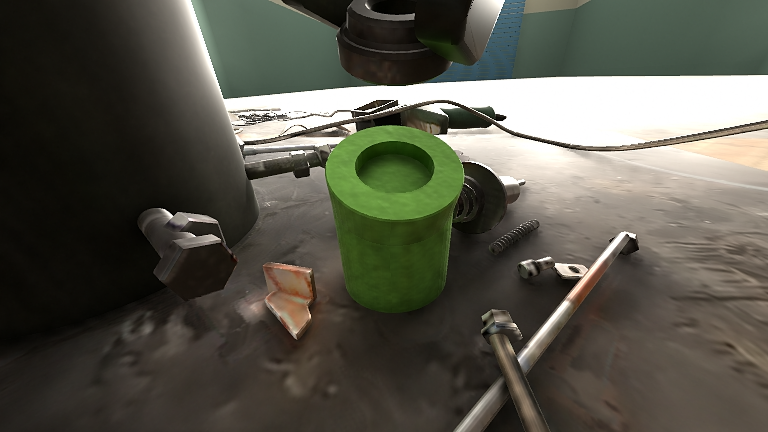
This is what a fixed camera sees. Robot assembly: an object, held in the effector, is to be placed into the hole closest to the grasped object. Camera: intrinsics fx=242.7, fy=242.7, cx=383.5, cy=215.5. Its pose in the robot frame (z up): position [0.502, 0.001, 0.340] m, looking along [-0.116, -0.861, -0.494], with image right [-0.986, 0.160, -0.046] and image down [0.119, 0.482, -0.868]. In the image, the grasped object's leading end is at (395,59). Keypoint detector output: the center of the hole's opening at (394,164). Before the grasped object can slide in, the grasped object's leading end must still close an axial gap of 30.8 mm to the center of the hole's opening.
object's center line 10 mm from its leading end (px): (397,3)
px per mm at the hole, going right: 3.0
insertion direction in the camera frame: [-0.02, 0.60, 0.80]
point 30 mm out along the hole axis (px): (402,65)
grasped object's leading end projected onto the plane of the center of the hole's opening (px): (390,162)
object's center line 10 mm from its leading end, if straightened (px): (399,3)
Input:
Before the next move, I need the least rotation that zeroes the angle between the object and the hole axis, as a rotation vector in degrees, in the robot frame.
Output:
[2, -2, 1]
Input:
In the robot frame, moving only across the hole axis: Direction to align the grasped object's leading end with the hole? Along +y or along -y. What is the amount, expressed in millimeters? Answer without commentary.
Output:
+y, 1.0 mm
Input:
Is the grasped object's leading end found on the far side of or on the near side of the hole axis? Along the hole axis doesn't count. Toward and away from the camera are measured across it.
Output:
far side
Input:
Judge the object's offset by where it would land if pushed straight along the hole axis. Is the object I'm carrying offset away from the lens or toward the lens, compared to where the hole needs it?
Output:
It's offset away from the lens.
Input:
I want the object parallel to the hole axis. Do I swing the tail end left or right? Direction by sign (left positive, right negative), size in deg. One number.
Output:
-1
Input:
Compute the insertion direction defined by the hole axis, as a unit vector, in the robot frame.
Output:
[0.00, -0.41, -0.91]
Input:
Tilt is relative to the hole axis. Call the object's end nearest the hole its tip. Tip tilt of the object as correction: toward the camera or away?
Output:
As correction, the tip should be tilted 3° toward the camera.
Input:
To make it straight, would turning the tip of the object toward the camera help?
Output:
Yes
